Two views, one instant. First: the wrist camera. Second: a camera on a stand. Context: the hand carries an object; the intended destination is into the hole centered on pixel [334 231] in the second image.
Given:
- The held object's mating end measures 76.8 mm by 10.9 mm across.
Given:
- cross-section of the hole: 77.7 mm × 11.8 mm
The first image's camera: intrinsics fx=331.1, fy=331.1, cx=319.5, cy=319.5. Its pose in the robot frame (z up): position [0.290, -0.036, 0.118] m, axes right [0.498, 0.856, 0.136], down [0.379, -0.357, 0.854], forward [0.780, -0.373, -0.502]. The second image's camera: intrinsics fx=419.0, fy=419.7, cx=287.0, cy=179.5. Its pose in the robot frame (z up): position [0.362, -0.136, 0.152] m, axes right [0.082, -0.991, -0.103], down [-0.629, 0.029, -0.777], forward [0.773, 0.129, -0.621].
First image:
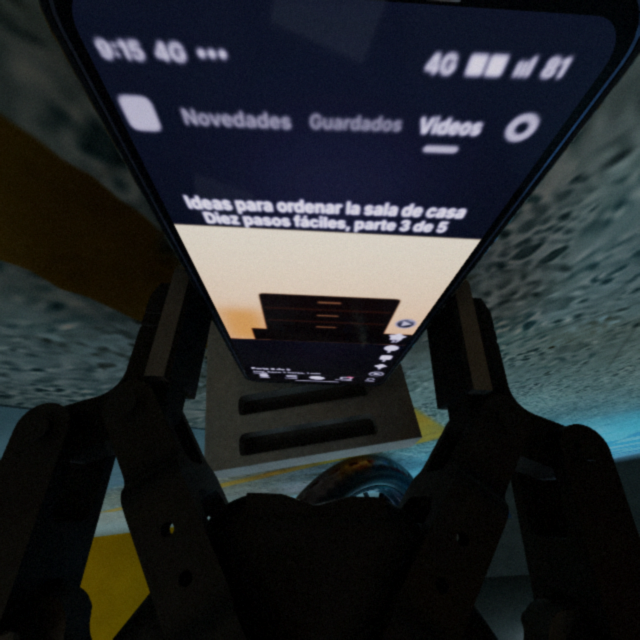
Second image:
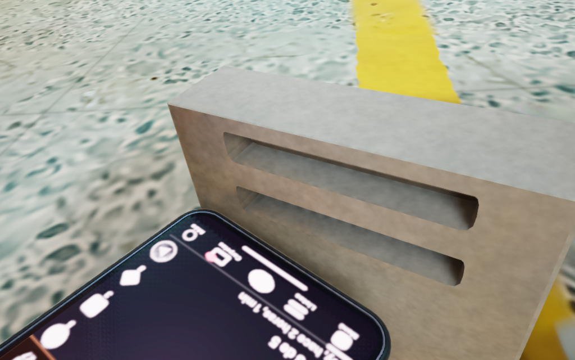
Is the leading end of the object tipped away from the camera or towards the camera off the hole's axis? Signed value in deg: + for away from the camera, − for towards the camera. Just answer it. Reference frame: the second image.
1

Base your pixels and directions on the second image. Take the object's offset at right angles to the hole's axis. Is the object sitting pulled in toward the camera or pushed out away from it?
Pushed out away from the camera, 8.5 mm.

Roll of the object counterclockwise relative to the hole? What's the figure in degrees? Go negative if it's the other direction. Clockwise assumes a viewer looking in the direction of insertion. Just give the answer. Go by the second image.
-10

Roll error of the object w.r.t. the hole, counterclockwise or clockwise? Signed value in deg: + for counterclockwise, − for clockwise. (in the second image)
-10

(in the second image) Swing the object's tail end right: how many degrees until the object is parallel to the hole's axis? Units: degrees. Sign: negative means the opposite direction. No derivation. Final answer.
6

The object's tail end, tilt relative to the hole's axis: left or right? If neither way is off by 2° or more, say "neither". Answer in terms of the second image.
left
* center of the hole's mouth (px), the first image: (303, 395)
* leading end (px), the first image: (314, 376)
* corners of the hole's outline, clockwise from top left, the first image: (238, 396), (365, 375), (370, 394), (238, 415)
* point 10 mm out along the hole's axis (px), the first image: (301, 390)
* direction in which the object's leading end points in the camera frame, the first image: [-0.04, 0.45, 0.89]
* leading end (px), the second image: (290, 265)
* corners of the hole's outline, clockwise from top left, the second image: (234, 185), (466, 261), (459, 289), (240, 209)
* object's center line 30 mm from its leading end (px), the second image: (222, 335)
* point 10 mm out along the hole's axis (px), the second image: (319, 253)
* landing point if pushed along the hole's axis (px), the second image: (312, 234)
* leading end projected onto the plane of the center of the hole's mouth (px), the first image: (316, 384)

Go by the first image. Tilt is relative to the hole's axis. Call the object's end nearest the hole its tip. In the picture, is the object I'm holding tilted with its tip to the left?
Yes
